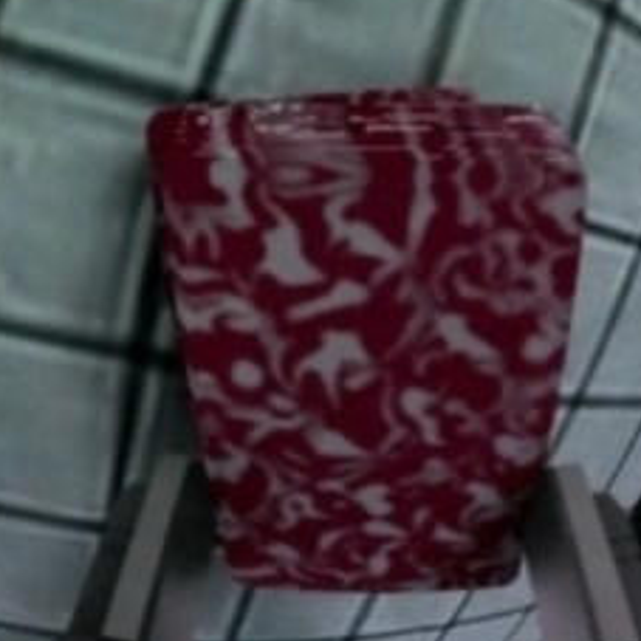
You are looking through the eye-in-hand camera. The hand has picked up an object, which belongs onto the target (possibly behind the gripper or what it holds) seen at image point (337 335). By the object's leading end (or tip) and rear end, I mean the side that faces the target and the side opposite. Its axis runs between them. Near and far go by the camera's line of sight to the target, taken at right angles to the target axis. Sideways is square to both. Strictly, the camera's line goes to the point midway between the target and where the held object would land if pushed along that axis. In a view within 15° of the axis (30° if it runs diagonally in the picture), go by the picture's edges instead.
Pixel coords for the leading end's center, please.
(366,375)
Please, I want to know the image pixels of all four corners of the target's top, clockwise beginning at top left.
(140,109), (479,82), (466,465), (222,532)
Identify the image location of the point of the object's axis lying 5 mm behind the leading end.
(366,392)
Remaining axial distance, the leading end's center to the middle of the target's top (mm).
14.1 mm
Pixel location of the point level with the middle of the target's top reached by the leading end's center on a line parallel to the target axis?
(339,336)
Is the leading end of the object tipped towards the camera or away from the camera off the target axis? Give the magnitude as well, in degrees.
away, 11°
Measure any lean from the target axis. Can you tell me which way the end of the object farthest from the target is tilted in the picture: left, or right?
Left
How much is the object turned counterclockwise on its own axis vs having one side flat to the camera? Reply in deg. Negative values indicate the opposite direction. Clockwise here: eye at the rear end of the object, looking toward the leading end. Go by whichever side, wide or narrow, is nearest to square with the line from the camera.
2
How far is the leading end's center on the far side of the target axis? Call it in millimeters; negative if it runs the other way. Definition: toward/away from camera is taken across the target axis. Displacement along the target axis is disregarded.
0.4
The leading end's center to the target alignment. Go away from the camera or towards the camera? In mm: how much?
towards, 0.4 mm
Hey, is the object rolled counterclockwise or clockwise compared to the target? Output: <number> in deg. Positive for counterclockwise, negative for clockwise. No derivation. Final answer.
-2
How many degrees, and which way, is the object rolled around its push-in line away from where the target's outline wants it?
2° clockwise.
